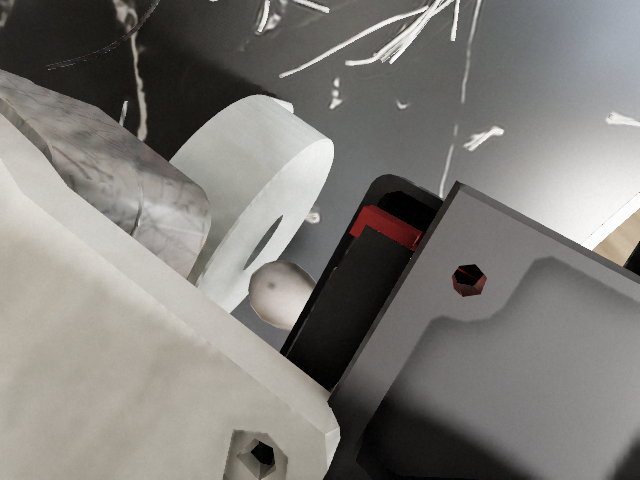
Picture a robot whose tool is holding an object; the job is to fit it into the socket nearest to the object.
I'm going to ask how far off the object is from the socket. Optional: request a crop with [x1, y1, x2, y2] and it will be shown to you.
[140, 150, 340, 350]
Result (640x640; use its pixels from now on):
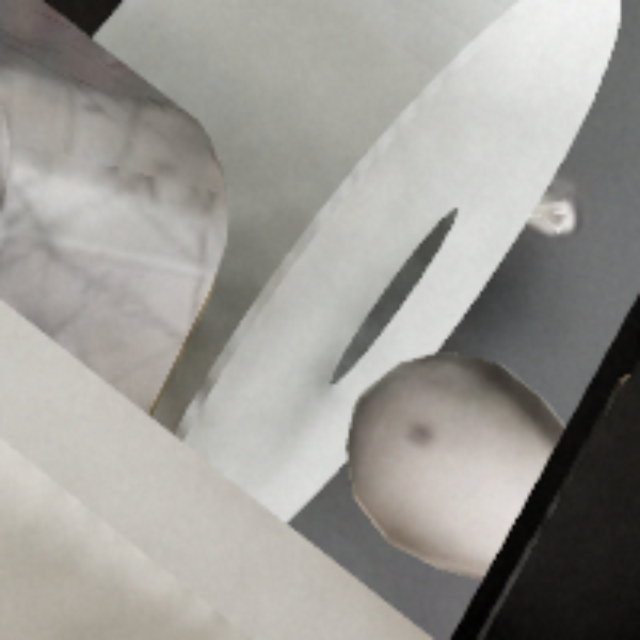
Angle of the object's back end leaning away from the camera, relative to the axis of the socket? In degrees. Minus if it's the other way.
-11
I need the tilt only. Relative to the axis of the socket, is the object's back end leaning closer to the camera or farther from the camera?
Closer
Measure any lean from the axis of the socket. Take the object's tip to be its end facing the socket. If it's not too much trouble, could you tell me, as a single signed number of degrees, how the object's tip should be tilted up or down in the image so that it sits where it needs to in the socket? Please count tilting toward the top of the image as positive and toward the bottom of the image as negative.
+3°
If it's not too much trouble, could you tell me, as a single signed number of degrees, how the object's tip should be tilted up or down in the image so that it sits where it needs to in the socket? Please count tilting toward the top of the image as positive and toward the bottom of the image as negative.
+3°
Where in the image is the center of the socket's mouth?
(394, 296)
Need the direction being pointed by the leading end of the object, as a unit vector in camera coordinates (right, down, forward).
[-0.80, -0.50, 0.32]
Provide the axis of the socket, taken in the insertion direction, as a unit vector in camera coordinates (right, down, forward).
[-0.80, -0.58, 0.13]
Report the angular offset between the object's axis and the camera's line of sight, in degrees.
68
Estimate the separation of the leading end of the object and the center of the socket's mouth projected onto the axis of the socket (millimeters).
3
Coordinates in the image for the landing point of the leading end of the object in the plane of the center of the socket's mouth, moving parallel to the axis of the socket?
(332, 377)
